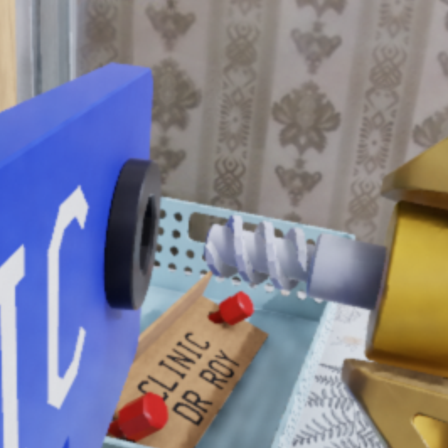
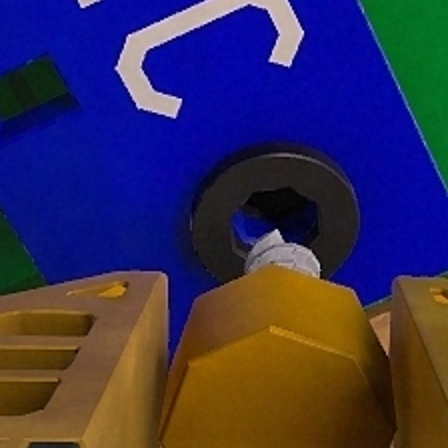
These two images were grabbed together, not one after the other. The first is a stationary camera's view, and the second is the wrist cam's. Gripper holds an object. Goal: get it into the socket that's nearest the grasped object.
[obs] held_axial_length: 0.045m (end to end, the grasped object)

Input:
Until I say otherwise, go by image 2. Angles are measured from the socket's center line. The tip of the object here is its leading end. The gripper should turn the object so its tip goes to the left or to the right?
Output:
So the tip goes to the left.
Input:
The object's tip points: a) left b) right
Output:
b
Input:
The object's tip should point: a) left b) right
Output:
a
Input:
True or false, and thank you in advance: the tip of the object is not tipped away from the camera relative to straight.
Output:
False
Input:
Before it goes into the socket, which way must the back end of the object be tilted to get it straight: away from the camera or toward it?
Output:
The back end must be tilted 11° away from the camera.
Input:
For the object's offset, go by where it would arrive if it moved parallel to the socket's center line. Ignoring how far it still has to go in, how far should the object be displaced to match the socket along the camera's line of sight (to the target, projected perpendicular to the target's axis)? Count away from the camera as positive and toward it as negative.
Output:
+0.9 mm
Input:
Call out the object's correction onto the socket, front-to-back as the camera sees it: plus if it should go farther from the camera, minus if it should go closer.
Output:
+0.9 mm
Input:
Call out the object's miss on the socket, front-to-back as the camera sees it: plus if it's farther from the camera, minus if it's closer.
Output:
-0.9 mm
